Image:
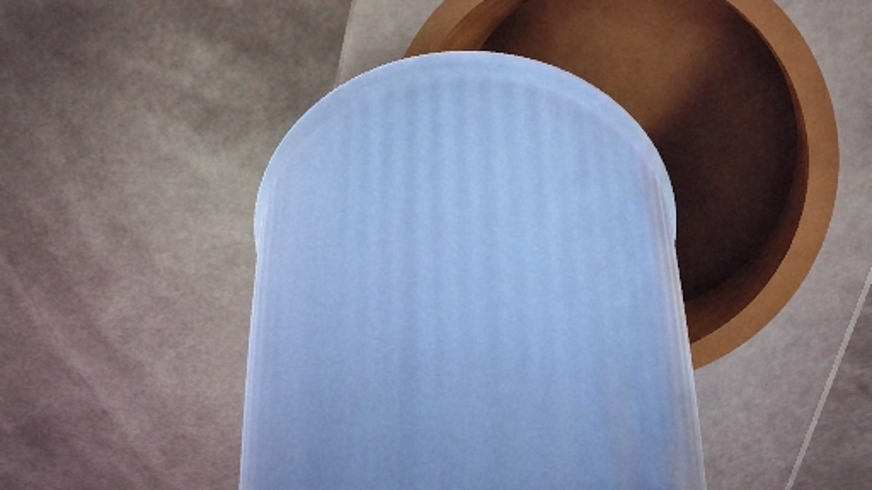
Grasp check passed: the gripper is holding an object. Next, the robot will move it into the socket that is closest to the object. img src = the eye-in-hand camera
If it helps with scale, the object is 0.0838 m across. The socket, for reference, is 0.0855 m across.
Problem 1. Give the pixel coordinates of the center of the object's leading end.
[464, 242]
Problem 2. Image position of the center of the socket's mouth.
[593, 170]
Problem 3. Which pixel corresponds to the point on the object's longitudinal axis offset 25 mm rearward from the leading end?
[466, 323]
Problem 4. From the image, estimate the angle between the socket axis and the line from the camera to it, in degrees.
11
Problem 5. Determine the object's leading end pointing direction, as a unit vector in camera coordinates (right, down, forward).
[0.01, -0.59, 0.81]
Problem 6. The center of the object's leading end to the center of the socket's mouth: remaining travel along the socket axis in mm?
Can't tell exactly when looking along the axis: roughly 16 to 37 mm. A side view would settle it.
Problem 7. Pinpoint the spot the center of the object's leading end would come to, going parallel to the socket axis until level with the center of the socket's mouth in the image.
[489, 223]
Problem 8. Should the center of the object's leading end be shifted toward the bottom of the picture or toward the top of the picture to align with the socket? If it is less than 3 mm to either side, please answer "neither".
up
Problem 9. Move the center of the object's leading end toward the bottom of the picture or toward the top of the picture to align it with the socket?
up
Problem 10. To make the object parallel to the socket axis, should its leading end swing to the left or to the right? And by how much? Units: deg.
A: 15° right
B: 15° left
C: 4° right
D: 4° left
A
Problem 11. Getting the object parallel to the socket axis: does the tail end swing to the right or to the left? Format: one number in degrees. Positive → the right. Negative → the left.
-15
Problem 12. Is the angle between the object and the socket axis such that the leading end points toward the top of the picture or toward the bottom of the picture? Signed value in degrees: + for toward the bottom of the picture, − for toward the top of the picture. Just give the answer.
-23
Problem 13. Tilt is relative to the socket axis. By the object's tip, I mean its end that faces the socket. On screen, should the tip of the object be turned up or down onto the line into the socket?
down
